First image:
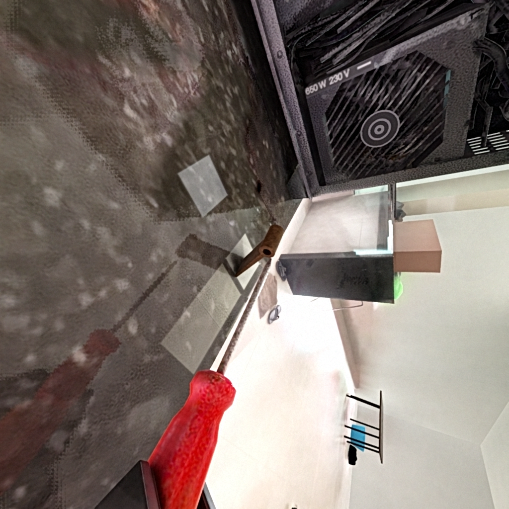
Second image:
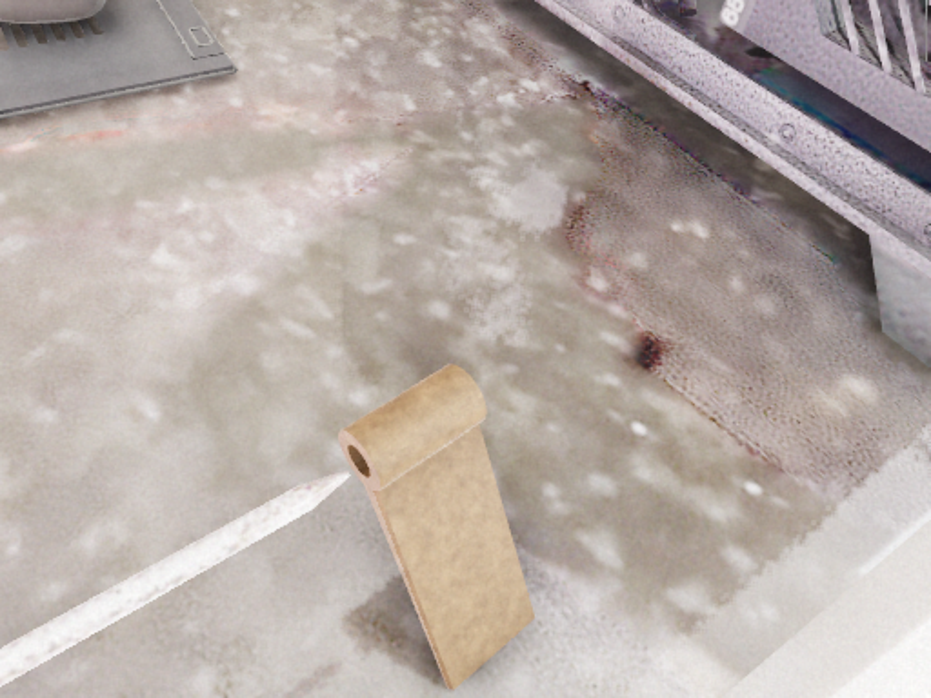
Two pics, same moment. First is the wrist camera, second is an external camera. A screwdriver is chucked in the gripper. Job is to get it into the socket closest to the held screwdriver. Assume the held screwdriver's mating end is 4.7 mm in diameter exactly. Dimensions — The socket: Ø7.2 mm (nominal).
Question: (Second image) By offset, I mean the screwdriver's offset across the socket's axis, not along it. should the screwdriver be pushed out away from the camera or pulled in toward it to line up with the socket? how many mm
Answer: pushed out away from the camera, 5 mm

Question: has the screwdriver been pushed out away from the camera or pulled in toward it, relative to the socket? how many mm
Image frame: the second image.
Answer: pulled in toward the camera, 5 mm

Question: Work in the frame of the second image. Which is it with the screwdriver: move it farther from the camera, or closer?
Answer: Move it farther from the camera, 5 mm.

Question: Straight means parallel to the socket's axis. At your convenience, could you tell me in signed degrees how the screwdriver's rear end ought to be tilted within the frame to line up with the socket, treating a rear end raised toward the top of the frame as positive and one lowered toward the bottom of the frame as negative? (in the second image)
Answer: -3.9°

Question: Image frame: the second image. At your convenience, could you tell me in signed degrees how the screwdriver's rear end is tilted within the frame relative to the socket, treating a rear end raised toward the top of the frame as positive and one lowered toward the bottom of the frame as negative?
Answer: +3.9°
